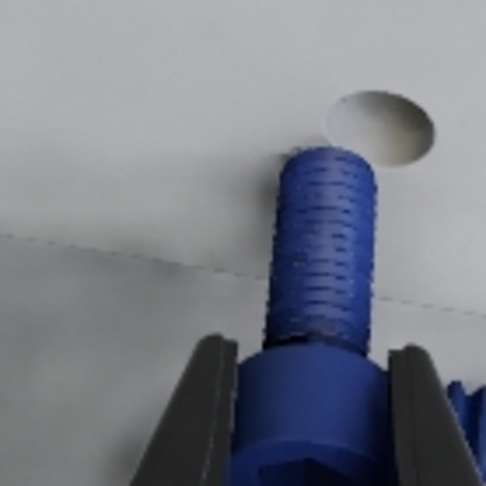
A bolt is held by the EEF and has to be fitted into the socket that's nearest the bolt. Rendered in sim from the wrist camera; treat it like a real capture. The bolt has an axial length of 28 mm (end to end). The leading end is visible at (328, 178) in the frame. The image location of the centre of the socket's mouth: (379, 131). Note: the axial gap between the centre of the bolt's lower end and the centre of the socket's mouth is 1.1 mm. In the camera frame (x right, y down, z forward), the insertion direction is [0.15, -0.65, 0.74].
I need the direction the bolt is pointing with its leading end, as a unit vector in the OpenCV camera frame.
[0.07, -0.69, 0.72]
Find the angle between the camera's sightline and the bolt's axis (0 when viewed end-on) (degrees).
52 degrees
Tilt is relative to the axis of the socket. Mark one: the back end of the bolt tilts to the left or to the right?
right
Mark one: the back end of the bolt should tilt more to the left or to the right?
left
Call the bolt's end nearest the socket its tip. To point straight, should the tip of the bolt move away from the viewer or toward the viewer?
away
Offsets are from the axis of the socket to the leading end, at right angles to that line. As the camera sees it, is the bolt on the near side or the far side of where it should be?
the far side
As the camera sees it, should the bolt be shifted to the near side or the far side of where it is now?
the near side
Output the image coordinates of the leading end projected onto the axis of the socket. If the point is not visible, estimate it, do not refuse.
(377, 141)
